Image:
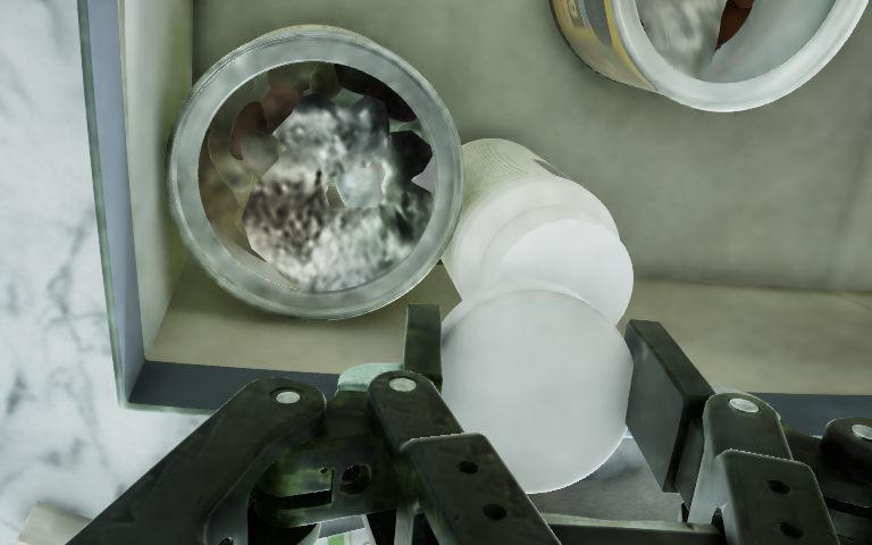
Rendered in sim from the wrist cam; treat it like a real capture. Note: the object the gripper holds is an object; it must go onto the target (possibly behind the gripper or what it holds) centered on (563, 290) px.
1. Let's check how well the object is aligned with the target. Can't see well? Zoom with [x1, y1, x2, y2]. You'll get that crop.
[240, 45, 740, 545]
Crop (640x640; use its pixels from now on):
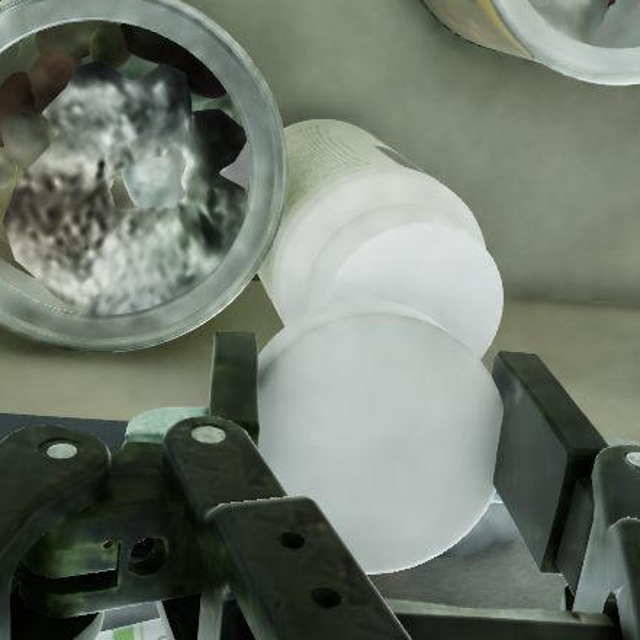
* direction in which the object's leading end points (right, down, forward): [-0.04, -0.15, 0.99]

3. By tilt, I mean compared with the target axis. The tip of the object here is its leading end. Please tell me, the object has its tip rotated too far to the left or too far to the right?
Too far to the right.

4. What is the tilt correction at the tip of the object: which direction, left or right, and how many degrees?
Left, 7°

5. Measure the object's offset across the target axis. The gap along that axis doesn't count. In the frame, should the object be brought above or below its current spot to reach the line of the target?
Above

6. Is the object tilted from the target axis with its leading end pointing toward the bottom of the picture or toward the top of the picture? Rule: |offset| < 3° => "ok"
down

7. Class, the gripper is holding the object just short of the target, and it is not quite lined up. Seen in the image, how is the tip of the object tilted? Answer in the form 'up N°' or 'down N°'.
down 12°
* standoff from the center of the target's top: 27.5 mm
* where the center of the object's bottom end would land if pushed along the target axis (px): (325, 360)
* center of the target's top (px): (413, 313)
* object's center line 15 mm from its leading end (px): (374, 447)

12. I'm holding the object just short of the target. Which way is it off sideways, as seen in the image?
Left.

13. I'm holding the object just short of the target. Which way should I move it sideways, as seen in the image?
Right.
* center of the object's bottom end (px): (360, 421)
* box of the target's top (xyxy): [321, 223, 504, 397]
